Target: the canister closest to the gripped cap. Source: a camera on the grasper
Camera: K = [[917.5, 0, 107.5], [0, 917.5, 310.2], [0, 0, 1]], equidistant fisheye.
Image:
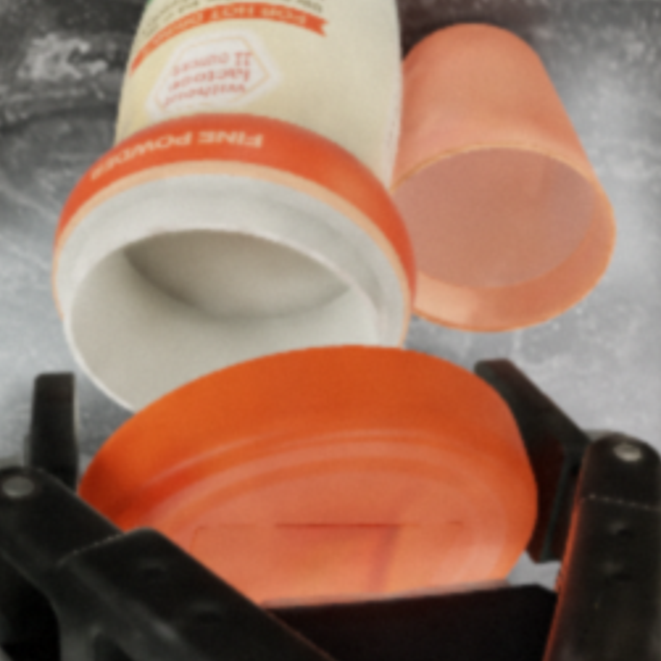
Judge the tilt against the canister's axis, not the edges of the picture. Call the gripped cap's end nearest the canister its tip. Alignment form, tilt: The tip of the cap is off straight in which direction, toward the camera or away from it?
The tip is off straight by 5° away from the camera.
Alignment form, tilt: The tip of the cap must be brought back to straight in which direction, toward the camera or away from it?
The tip must be brought back 5° toward the camera.
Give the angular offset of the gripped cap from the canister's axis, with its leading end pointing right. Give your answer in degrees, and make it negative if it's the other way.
-14
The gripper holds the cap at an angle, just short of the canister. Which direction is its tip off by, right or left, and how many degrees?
Left, 14 degrees
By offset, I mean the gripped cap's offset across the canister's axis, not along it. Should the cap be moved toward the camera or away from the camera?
away from the camera
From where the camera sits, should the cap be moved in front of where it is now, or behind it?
behind
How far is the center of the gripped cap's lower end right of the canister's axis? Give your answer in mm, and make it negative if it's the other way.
18
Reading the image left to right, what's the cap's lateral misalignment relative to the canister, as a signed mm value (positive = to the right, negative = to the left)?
+18 mm
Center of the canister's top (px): (221, 346)
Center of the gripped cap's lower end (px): (302, 505)
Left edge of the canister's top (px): (62, 324)
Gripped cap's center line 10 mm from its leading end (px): (312, 556)
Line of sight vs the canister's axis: 49°
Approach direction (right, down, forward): [0.22, -0.72, 0.66]
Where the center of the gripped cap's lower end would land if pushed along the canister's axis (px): (319, 334)
